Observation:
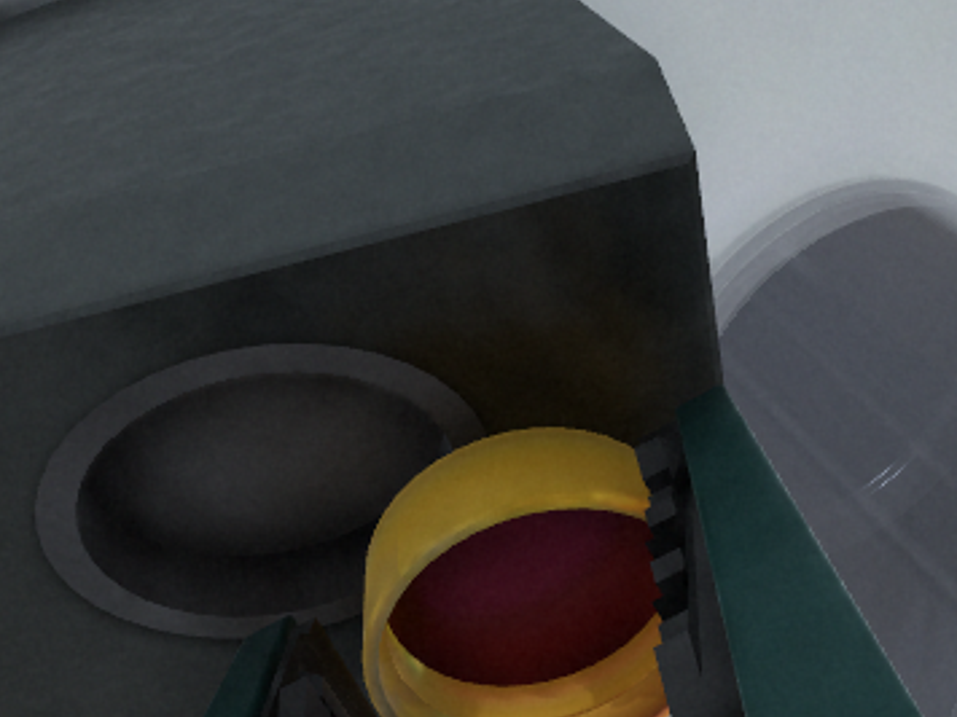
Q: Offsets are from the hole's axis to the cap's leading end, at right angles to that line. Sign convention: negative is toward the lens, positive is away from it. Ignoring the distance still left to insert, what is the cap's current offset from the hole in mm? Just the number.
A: 7.0

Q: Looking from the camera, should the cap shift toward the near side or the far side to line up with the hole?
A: Near side

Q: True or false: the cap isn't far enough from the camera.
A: False

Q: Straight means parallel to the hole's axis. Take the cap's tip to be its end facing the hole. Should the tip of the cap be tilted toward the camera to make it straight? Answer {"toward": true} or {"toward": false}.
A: {"toward": true}

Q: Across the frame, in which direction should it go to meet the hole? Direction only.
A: left

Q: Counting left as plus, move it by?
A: 18.1 mm

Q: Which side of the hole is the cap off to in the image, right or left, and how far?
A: Right, 18.1 mm
